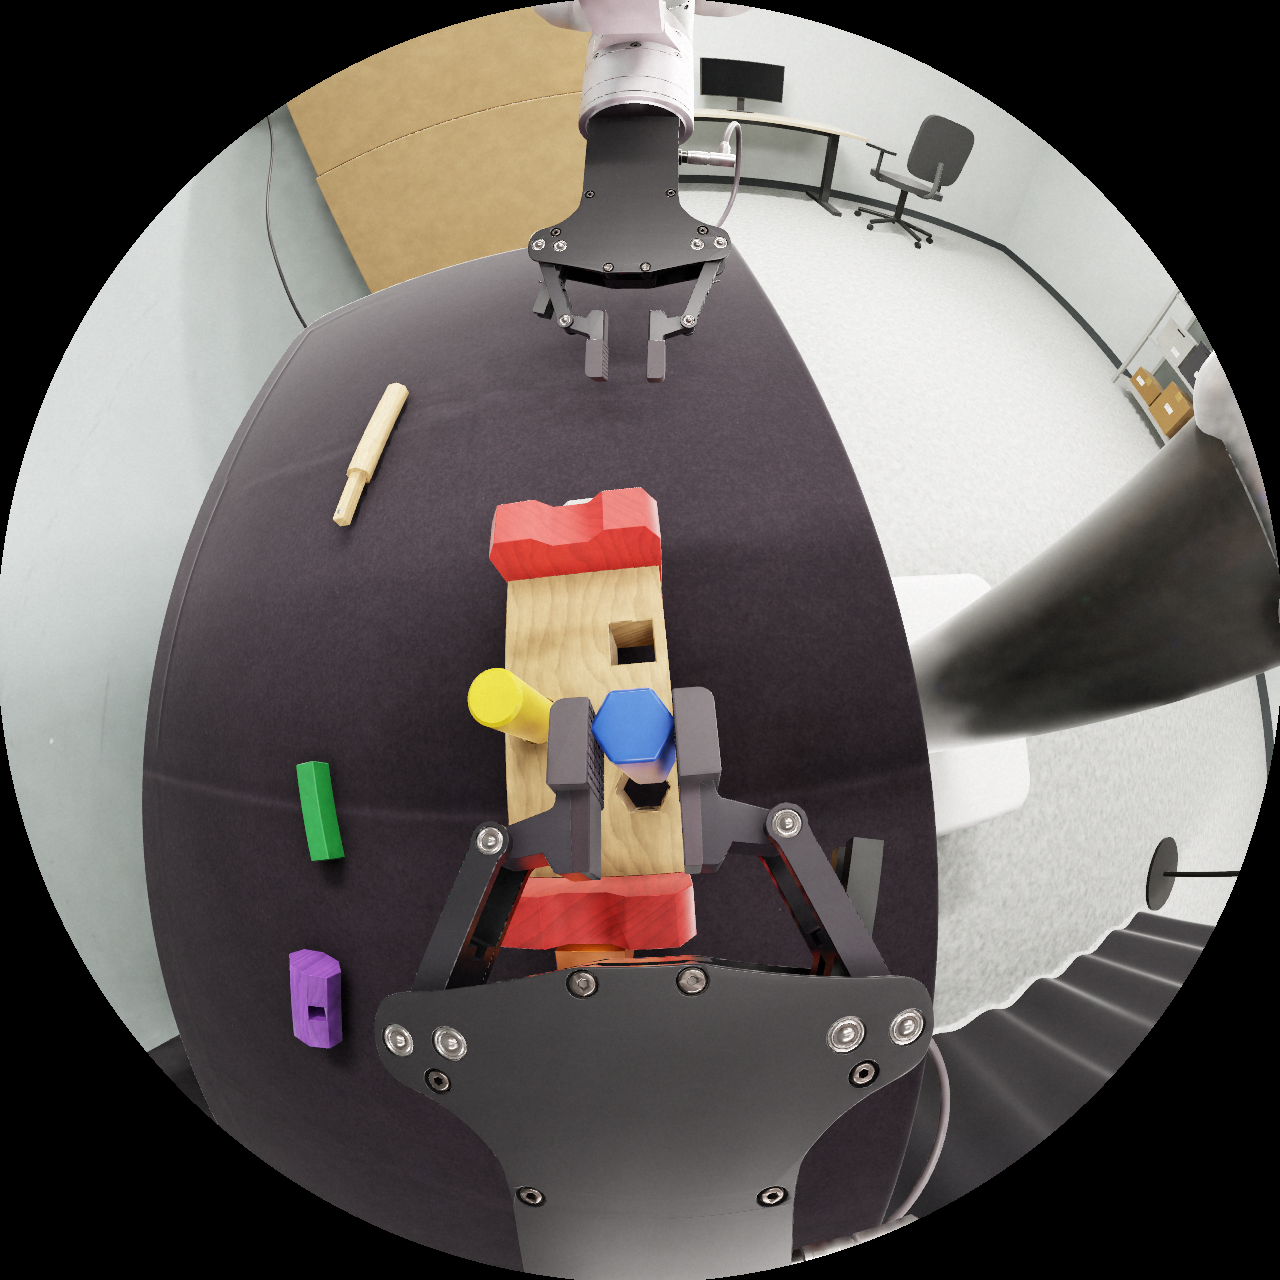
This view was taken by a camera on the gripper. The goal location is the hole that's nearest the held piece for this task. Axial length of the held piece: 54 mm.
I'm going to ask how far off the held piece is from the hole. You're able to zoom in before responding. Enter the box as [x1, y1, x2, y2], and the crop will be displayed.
[570, 690, 740, 860]
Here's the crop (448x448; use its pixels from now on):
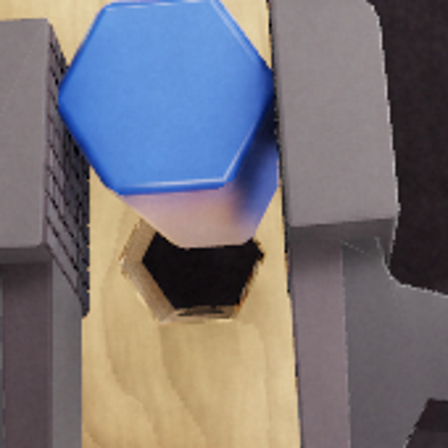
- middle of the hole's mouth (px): (192, 259)
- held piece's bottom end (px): (209, 184)
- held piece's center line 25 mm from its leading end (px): (193, 151)
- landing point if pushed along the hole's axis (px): (211, 186)

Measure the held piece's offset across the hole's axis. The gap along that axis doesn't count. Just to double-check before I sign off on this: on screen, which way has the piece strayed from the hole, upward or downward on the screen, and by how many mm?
Upward, 9.0 mm

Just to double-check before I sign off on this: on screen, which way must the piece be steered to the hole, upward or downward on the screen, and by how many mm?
Downward, 9.0 mm

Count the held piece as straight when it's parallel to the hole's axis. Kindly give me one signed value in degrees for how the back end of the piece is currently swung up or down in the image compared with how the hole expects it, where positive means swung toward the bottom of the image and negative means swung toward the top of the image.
-4°

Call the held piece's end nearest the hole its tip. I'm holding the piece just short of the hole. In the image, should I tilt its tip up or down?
Up

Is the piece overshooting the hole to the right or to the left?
right

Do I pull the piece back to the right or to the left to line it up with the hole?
left

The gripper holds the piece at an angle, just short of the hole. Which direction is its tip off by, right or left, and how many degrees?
Right, 2 degrees

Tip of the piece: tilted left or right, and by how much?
Right by 2°
